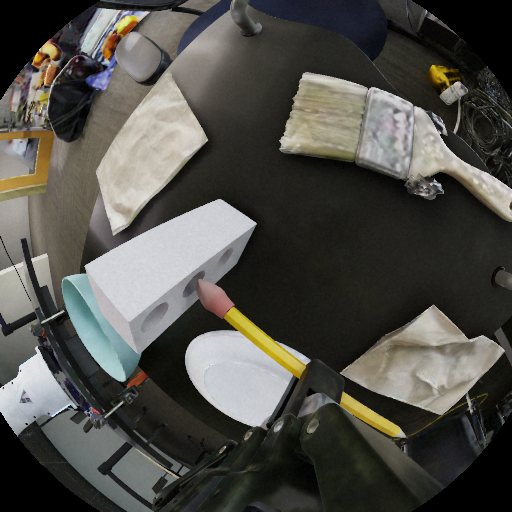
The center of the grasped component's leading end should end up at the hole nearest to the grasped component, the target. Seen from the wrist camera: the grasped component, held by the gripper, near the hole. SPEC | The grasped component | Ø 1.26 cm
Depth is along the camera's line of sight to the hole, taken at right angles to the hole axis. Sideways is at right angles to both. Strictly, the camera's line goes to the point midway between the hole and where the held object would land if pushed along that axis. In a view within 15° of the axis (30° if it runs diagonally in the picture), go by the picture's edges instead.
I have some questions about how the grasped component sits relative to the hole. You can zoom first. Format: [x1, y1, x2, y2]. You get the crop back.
[150, 240, 280, 370]
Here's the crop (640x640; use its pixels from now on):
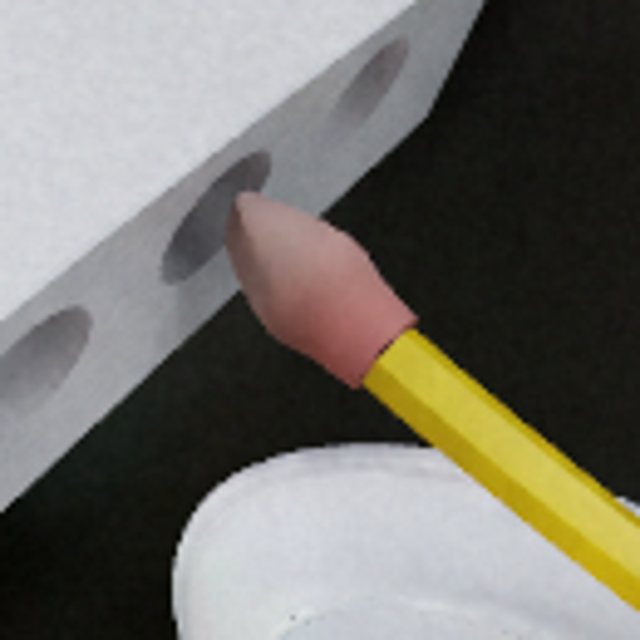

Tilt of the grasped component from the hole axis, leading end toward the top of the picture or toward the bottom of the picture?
Up

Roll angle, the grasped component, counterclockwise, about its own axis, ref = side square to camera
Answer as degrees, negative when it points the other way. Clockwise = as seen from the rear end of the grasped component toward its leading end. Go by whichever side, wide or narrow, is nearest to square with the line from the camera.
-34

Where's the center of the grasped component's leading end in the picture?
[233, 213]

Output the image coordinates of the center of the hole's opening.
[216, 219]

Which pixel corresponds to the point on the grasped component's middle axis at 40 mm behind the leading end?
[532, 479]

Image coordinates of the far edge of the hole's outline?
[234, 233]

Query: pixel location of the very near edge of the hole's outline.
[195, 202]

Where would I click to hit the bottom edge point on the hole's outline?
[163, 285]

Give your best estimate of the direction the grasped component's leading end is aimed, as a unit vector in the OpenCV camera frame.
[-0.76, -0.61, 0.21]

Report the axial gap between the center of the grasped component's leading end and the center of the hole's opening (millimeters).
1.4 mm

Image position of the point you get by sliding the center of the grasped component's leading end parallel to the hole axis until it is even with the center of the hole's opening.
[223, 204]

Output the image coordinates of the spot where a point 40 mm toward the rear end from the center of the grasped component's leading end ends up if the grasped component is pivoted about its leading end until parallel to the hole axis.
[549, 455]

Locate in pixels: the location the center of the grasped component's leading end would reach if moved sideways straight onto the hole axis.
[226, 227]
